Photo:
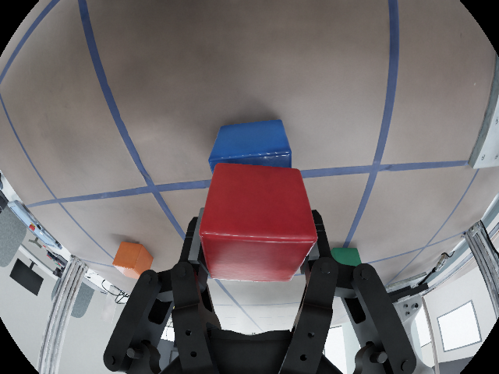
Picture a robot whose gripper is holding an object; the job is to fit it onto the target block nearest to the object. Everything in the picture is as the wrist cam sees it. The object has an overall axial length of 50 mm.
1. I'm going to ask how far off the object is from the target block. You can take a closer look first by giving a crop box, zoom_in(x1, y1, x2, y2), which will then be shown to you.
zoom_in(150, 60, 360, 270)
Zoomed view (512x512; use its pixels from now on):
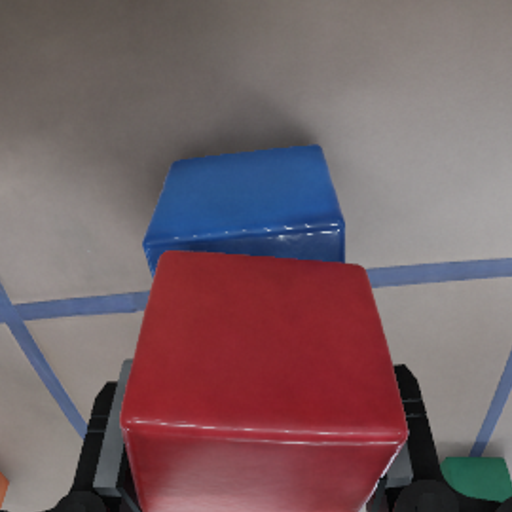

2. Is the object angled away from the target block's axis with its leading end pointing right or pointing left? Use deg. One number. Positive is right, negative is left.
-0.2

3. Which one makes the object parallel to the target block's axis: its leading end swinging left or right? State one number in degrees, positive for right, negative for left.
+0.2

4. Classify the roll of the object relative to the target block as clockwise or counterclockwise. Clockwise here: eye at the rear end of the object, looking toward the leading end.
Clockwise

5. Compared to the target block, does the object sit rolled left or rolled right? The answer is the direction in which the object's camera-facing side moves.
Right

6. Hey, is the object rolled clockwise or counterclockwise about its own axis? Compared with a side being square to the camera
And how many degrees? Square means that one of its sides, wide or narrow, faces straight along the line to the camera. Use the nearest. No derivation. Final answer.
5.5° clockwise

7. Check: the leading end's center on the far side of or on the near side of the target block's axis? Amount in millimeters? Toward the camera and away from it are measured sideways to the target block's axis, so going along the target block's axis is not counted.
4 mm to the far side

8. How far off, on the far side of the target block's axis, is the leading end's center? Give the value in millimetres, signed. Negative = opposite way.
+4

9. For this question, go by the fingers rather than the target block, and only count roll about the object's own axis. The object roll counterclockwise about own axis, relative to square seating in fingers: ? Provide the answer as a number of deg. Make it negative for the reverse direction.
-11.2
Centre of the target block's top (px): (253, 310)
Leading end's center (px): (255, 327)
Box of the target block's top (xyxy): [139, 222, 345, 376]
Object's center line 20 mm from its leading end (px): (255, 385)
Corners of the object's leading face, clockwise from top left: (161, 245), (365, 261), (326, 388), (167, 378)
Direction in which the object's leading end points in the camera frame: [0.02, -0.66, 0.75]
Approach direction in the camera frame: [0.02, -0.67, 0.75]
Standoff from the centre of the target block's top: 2 mm
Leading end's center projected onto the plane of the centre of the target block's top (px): (255, 321)
